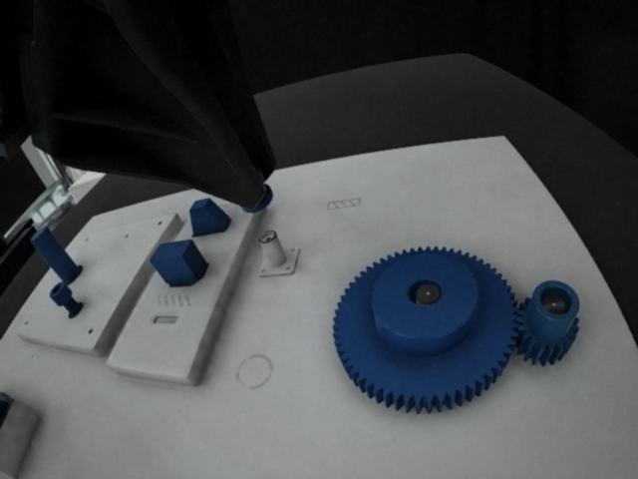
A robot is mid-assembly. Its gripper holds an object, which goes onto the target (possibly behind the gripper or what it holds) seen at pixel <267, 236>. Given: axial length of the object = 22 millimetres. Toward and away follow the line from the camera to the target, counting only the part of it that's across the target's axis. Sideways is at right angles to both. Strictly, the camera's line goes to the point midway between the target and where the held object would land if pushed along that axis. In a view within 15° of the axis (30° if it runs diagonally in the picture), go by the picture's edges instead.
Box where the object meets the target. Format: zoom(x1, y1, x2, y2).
zoom(200, 170, 300, 270)
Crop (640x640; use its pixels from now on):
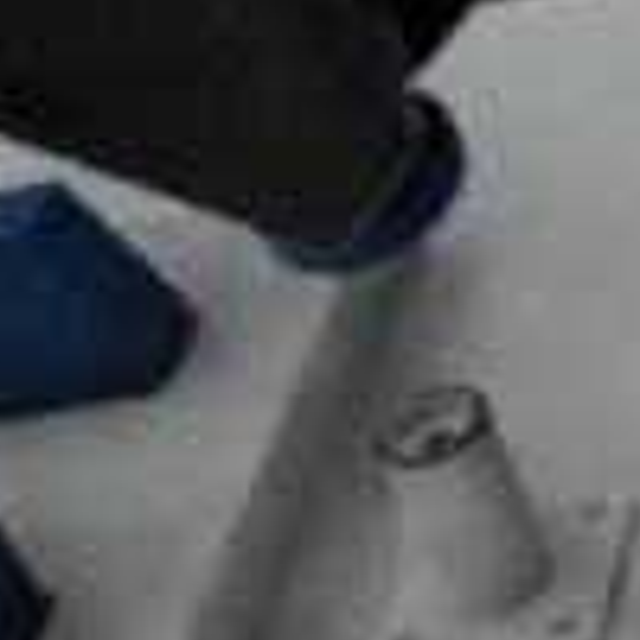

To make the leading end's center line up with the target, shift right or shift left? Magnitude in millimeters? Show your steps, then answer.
Leading end at (365, 195), target at (429, 421)
Gap along the axis ≈ 19.0 mm
Pushed straight on, it lands at (465, 419)
Its miss has a component of 33.8 px right
Scale that way ≈ 14.5 px/mm
Offset = 33.8 / 14.5 = 2.3 mm
Answer: 2.3 mm left

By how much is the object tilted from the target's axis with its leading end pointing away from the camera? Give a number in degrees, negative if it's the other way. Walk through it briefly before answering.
If it were straight, the object would be seen about 63° from end-on
It's seen about 51° from end-on
Its rear end leans 63 - 51 = 12° closer to the camera, so its leading end points farther from the camera
Answer: 12

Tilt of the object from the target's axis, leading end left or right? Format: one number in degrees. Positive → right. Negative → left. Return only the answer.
5

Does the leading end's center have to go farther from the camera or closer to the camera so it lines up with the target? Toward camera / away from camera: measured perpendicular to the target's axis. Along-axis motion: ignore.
farther
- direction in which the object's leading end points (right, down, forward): [0.27, 0.59, 0.76]
